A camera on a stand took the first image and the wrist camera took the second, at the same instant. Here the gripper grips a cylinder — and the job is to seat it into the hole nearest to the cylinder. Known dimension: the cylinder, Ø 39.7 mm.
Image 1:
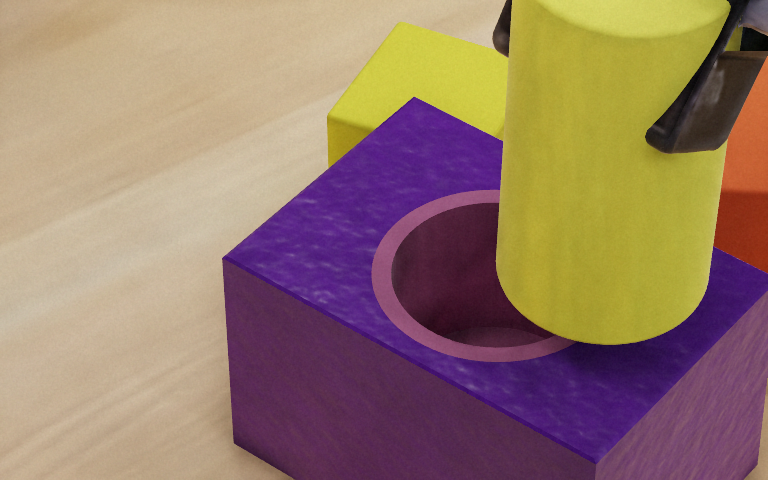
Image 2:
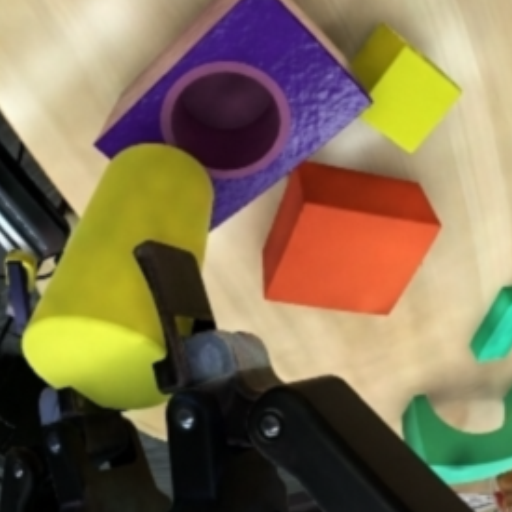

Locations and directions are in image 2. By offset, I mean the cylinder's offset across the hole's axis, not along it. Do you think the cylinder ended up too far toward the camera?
No

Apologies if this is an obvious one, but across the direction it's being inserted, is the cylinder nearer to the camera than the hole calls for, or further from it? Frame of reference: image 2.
further

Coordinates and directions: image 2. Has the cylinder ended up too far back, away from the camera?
Yes

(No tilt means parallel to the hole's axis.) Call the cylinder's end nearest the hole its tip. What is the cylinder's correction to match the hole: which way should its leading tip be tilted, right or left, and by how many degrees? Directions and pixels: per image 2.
Left, 2 degrees

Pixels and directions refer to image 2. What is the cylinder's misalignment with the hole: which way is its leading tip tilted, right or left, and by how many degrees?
Right, 2 degrees

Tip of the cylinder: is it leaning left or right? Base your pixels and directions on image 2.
Right.

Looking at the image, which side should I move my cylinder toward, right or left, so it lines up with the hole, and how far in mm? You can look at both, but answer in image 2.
Right, 20.5 mm

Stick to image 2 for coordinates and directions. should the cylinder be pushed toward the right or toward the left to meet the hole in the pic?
toward the right
